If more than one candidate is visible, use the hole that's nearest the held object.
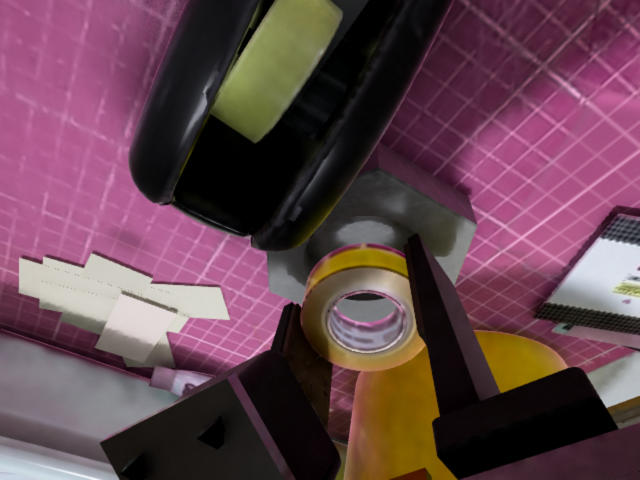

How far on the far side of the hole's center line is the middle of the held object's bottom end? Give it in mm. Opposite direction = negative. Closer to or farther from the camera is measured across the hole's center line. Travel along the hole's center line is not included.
+4
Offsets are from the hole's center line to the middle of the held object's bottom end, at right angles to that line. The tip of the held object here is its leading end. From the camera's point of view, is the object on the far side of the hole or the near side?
The far side
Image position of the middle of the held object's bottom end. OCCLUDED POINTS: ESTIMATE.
[365, 295]
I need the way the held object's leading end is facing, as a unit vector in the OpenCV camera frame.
[0.09, -0.47, 0.88]
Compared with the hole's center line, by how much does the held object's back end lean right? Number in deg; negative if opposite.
-1
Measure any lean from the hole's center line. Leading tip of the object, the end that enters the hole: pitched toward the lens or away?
Away
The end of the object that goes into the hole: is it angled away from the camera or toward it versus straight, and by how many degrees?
Away from the camera, 15°
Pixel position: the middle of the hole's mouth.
[363, 262]
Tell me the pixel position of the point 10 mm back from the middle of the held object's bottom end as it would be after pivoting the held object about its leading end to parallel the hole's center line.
[366, 317]
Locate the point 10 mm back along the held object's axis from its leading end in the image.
[366, 312]
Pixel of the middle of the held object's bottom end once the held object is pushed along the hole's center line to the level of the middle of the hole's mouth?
[364, 268]
